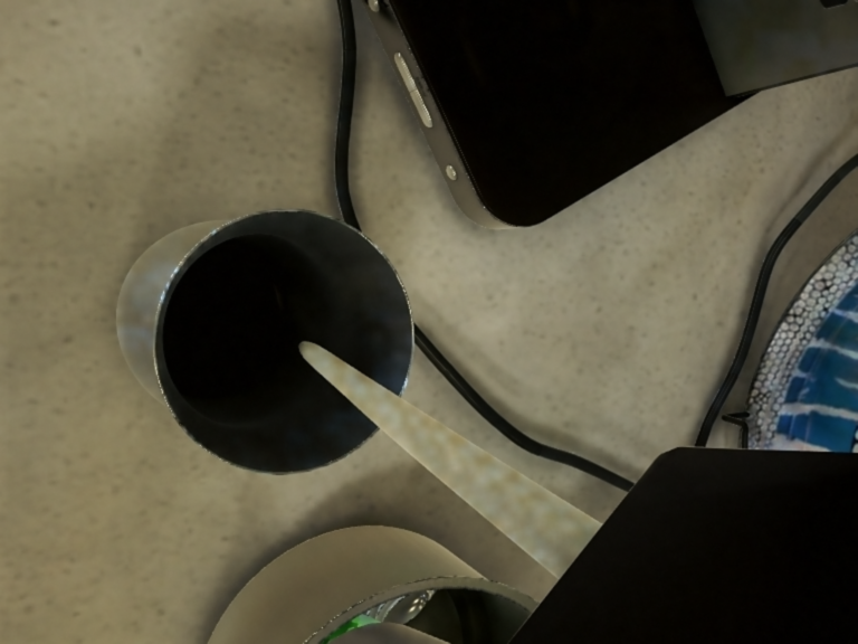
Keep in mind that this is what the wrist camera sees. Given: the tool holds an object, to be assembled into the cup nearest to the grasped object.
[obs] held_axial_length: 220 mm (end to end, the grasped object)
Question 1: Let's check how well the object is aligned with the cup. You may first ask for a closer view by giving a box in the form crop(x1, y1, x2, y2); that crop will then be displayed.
crop(50, 110, 490, 550)
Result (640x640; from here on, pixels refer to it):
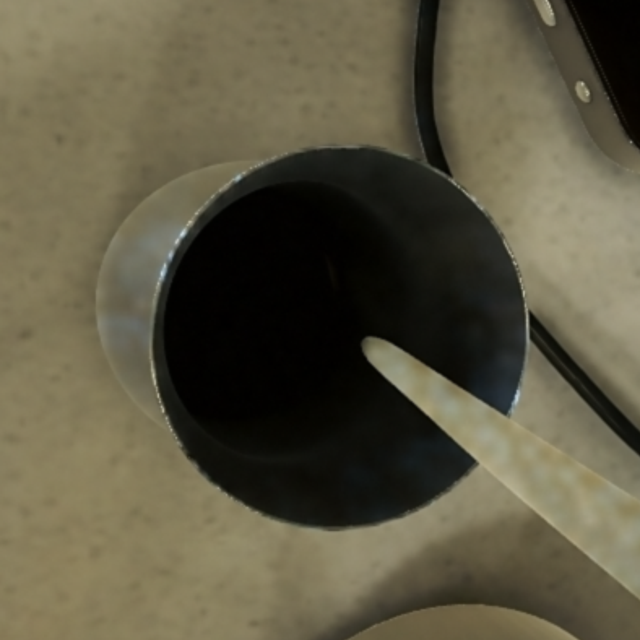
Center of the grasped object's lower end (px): [367, 343]
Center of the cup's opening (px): [352, 338]
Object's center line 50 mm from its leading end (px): [415, 378]
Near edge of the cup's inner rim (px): [163, 278]
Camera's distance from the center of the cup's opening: 25.3 cm
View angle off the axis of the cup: 16°
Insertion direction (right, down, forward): [-0.42, -0.06, 0.91]
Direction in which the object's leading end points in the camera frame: [-0.30, -0.08, 0.95]
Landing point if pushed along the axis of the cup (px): [351, 338]

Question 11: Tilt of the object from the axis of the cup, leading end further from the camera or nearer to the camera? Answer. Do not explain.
Further

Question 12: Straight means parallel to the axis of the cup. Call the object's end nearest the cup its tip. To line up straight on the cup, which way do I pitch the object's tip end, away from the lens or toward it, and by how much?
Toward the lens, 6°

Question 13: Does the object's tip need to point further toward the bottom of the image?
Yes
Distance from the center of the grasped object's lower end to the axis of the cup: 0.2 mm
